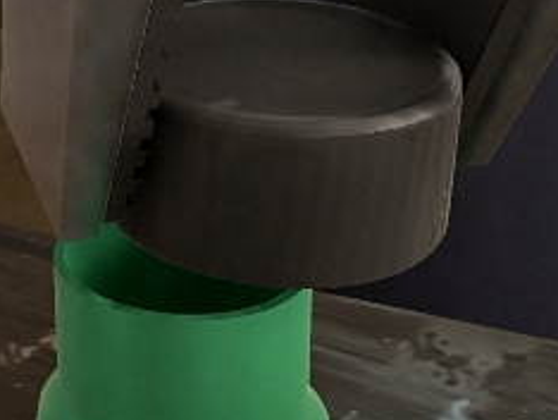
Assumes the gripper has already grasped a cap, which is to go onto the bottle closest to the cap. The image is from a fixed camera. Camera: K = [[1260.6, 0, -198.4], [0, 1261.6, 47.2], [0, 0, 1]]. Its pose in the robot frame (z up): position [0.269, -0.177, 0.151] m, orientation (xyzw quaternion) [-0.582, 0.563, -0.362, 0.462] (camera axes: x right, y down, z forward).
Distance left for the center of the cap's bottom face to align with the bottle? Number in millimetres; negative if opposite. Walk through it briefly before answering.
Bottom at (265,198), bottle at (179,255)
Gap along the axis ≈ 7.2 mm
Pushed straight on, it lands at (264,257)
Its miss has a component of 85.7 px right
Scale that way ≈ 9.39 px/mm
Offset = 85.7 / 9.39 = 9.1 mm
=> 9.1

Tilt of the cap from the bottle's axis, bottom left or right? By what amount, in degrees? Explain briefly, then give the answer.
Bottom at (265,198)
10 mm back along its center line: (271,116)
If it were straight, that would be at (267,113)
The difference has a component of 3.9 px right
At about 9.97 px/mm, that's 3.9 / 9.97 = 0.4 mm
Its upper end leans asin(0.4 / 10) = 2° that way, so its bottom points left
=> 2° left

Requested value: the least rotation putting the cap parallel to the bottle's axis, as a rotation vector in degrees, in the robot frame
[-1, 4, 0]

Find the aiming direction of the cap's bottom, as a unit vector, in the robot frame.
[0.07, 0.03, -1.00]

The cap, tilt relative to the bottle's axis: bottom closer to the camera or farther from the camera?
farther

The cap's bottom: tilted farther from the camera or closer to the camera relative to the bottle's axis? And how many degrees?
4° farther
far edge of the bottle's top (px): (182,201)
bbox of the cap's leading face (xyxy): [100, 126, 446, 290]
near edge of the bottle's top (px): (174,320)
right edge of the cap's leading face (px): (445,211)
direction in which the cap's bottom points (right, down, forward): [0.08, 0.92, 0.38]
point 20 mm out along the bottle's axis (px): (178,90)
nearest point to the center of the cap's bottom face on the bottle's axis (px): (178,197)
